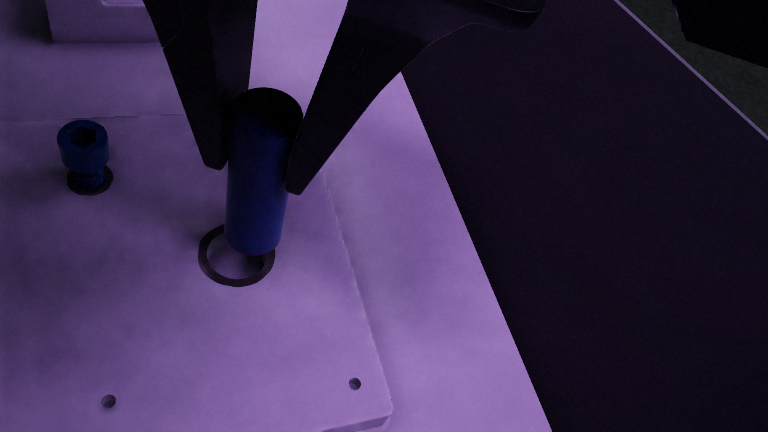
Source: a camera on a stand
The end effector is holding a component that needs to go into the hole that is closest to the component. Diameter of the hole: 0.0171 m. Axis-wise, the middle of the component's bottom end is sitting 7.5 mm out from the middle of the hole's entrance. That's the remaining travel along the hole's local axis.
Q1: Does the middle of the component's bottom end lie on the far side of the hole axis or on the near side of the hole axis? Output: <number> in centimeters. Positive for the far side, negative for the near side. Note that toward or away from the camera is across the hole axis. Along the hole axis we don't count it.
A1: 0.29
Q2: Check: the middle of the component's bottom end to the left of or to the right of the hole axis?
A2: Right
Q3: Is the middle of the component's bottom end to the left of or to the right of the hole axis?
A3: Right
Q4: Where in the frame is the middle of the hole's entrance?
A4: [237, 253]
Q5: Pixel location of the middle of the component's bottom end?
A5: [253, 232]
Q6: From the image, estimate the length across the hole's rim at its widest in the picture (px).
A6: 60 px
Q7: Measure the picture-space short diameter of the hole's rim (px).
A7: 50 px
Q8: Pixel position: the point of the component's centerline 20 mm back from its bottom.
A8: [258, 189]
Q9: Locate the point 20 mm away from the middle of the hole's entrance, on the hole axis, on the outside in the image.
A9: [242, 214]
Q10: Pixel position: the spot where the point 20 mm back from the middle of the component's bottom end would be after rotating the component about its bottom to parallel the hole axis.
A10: [259, 190]
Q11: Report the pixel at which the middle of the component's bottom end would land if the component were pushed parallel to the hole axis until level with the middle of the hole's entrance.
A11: [250, 246]
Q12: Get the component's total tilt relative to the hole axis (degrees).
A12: 1°
